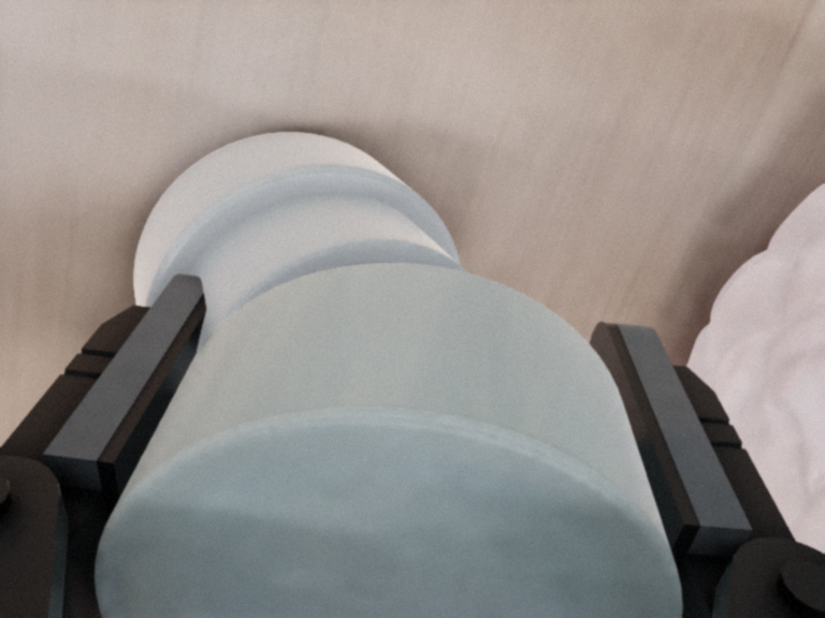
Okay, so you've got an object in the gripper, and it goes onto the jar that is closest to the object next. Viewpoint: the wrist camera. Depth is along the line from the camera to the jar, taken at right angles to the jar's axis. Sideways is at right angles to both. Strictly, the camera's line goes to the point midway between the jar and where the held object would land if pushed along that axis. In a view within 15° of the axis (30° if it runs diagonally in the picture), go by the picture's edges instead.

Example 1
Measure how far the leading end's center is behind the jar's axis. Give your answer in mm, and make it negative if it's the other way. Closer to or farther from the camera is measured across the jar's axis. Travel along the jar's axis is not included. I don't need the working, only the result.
0.3
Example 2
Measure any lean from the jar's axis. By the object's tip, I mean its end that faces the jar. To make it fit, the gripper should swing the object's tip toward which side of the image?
Left
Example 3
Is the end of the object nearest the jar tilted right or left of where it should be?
right
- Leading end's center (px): [399, 457]
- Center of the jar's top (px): [357, 389]
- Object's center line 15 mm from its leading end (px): [390, 563]
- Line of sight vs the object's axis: 45°
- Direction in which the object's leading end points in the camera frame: [0.05, -0.53, 0.84]
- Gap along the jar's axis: 14.7 mm
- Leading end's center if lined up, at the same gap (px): [398, 456]
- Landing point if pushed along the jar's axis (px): [358, 390]
